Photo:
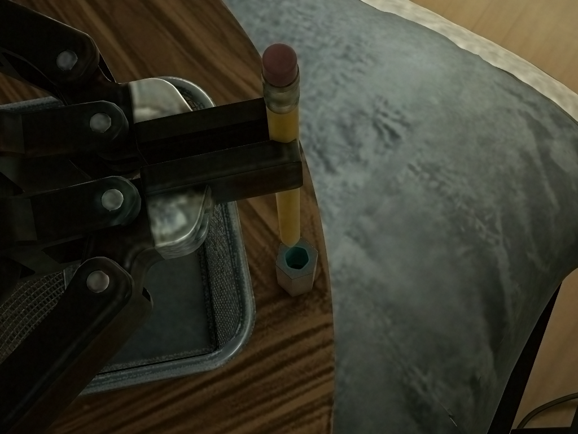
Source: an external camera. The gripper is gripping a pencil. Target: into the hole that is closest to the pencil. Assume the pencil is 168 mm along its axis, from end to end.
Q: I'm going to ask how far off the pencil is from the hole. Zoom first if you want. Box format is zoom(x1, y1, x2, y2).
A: zoom(240, 210, 340, 310)
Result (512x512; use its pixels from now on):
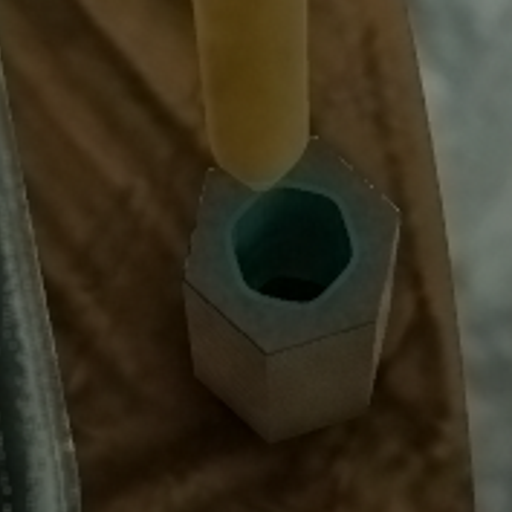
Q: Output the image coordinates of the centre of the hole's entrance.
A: [291, 244]
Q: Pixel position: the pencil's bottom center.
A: [260, 185]
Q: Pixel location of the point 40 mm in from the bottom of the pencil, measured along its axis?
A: [252, 56]
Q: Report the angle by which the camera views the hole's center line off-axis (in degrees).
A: 11 degrees
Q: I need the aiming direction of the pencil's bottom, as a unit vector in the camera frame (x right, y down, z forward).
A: [0.02, 0.25, 0.97]
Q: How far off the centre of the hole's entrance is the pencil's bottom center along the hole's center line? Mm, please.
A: Can't tell exactly from nearly end-on: probably 0 to 31 mm. A look from the side would settle it.
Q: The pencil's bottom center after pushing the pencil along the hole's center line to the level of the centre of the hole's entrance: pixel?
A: [261, 205]
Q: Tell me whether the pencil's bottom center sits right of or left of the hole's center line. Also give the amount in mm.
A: left, 2.3 mm
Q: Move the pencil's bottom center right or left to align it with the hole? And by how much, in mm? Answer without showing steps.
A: right, 2.3 mm
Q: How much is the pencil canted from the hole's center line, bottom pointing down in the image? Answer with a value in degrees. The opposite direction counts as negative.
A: 0
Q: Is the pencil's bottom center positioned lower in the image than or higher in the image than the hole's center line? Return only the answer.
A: higher
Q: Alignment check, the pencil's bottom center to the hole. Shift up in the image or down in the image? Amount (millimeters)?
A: down, 3.1 mm
